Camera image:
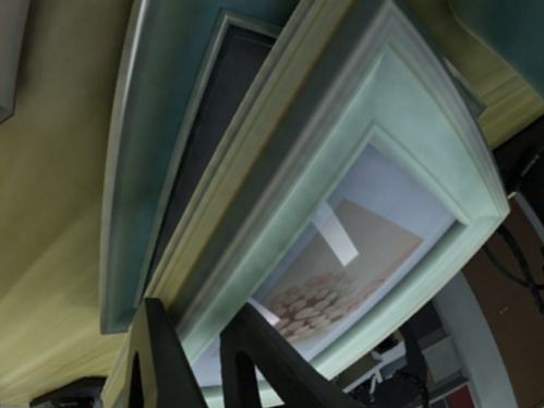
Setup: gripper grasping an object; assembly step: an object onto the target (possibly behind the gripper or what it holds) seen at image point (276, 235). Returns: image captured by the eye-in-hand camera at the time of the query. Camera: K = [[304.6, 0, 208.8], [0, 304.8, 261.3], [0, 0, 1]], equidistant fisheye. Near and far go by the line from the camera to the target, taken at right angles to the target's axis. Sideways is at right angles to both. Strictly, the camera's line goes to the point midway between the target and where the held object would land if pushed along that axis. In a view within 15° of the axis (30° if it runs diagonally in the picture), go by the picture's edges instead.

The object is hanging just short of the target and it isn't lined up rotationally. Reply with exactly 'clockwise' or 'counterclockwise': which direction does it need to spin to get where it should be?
counterclockwise
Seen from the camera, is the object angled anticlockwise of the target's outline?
No
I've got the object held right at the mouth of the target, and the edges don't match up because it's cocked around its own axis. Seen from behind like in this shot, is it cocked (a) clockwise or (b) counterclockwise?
a
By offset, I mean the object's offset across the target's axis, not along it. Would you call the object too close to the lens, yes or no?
No
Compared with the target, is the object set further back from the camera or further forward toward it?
Further back
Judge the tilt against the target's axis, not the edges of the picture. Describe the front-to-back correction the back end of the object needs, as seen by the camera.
Leaning away from the camera
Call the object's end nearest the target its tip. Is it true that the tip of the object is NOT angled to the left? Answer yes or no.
no
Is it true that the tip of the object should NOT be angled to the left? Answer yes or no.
yes
